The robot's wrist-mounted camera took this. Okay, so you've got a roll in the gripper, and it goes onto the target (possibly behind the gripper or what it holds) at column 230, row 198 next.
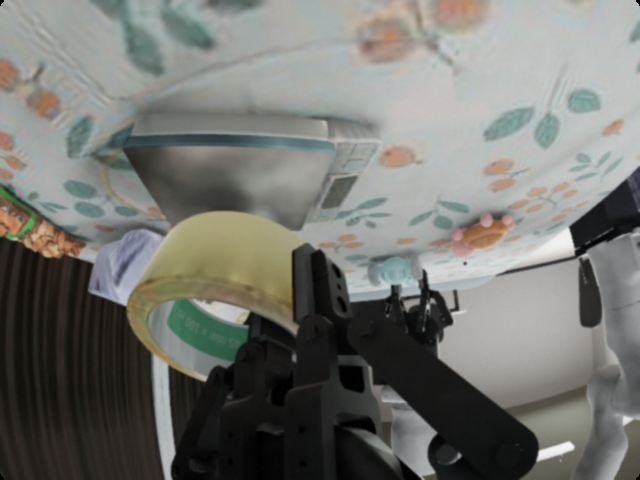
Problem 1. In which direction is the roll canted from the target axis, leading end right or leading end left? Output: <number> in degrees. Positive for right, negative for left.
+12
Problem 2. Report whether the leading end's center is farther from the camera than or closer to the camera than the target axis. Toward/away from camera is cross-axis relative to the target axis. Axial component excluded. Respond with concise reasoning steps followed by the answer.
Leading end at (240, 286), target at (230, 198)
Gap along the axis ≈ 46.7 mm
Pushed straight on, it lands at (243, 211)
Its miss has a component of 11.5 px farther from the camera
Scale that way ≈ 0.74 px/mm
Offset = 11.5 / 0.74 = 15.5 mm
Final answer: farther
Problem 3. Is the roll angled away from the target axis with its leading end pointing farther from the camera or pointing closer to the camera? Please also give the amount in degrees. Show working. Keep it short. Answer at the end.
If it were straight, the roll would be seen about 81° from end-on
It's seen about 49° from end-on
Its back end leans 81 - 49 = 32° closer to the camera, so its leading end points farther from the camera
Final answer: farther, 32 deg
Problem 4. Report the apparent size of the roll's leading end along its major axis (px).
173 px
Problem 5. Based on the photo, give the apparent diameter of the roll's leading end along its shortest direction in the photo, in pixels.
118 px
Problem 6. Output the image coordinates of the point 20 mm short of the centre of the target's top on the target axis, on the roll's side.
(227, 231)
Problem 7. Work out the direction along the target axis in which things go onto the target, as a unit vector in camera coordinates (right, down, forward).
[-0.04, -0.94, 0.32]
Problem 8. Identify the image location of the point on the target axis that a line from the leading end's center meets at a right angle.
(224, 281)
